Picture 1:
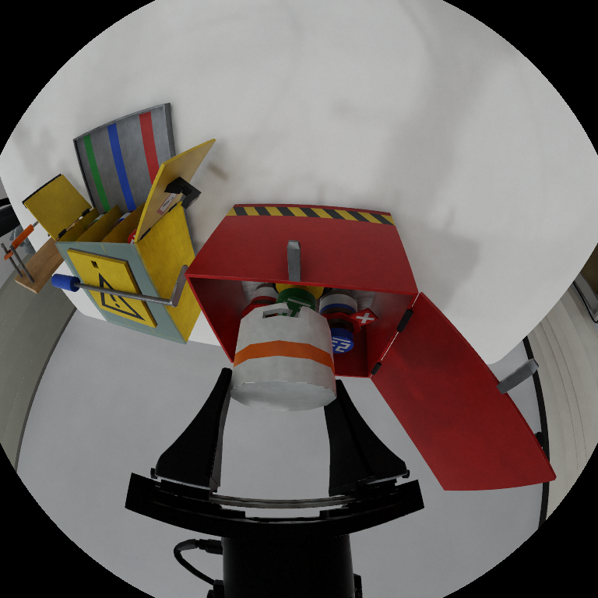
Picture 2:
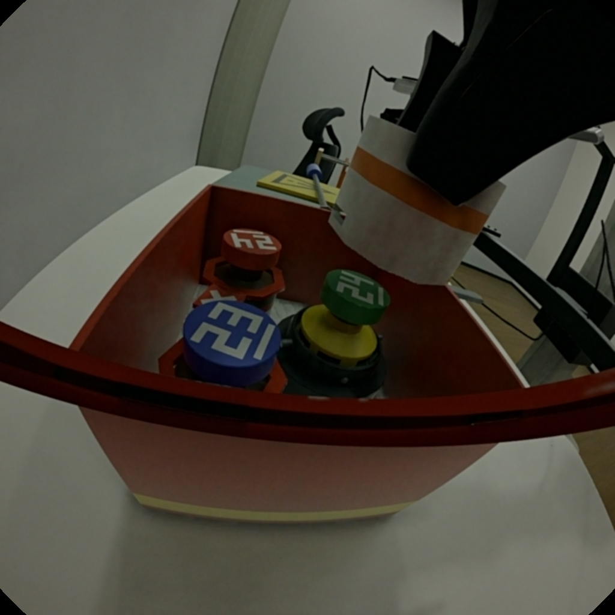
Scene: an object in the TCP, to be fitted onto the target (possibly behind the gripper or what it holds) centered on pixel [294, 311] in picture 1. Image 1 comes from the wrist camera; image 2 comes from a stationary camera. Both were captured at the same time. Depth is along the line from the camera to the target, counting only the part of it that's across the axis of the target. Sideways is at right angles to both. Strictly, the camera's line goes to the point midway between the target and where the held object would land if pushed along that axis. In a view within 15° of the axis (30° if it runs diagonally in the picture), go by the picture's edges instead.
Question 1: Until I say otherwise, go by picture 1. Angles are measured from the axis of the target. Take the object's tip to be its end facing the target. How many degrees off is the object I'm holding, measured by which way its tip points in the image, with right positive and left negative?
-8°
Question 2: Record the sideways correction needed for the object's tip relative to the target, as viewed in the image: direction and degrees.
Right, 8°
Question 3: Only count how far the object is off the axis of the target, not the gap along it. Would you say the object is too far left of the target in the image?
Yes
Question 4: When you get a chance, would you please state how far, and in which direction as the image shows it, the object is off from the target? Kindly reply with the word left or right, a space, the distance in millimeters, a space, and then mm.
left 4 mm
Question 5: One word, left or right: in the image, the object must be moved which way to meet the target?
right
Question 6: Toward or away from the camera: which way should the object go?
Away from the camera
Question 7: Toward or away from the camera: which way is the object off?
Toward the camera
